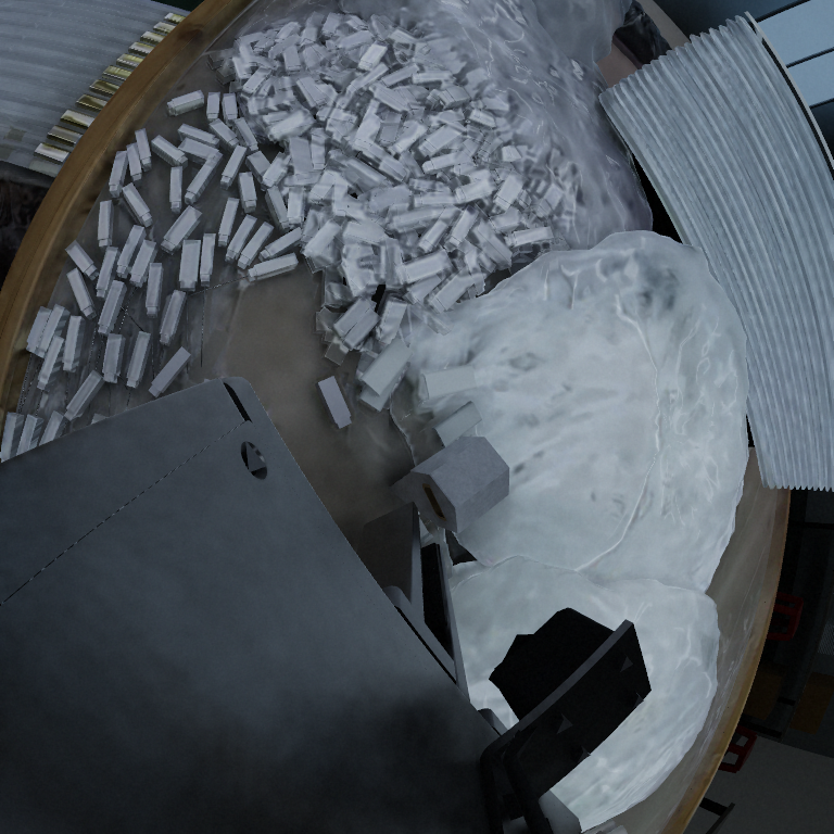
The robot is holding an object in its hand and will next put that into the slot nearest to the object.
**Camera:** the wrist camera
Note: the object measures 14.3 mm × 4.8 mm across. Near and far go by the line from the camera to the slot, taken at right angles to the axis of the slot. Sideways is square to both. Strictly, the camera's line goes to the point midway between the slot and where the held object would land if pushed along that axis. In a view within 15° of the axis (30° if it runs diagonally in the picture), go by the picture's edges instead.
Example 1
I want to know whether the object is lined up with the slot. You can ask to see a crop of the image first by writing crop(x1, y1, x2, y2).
crop(380, 450, 490, 560)
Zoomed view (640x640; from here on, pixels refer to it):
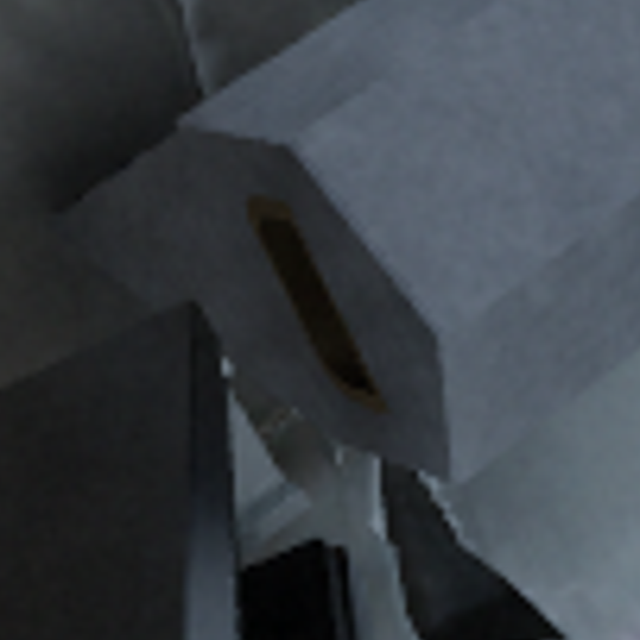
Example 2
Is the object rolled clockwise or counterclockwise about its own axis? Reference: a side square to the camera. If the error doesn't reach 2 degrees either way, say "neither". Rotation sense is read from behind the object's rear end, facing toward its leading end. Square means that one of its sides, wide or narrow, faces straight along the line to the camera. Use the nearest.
clockwise
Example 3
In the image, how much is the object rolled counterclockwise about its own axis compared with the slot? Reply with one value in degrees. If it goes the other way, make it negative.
1
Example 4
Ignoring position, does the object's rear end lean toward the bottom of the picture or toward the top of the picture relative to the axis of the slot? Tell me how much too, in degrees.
down, 2 degrees
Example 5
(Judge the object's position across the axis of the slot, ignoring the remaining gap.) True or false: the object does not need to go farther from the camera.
False
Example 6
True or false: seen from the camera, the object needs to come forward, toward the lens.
False
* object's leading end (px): (254, 425)
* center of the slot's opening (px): (312, 303)
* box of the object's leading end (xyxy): [203, 349, 312, 504]
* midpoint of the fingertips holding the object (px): (138, 518)
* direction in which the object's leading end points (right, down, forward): [0.78, -0.51, 0.37]
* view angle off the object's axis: 76 degrees
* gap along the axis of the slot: 11.3 mm
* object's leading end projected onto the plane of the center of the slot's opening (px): (370, 343)
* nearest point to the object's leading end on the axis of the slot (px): (198, 381)
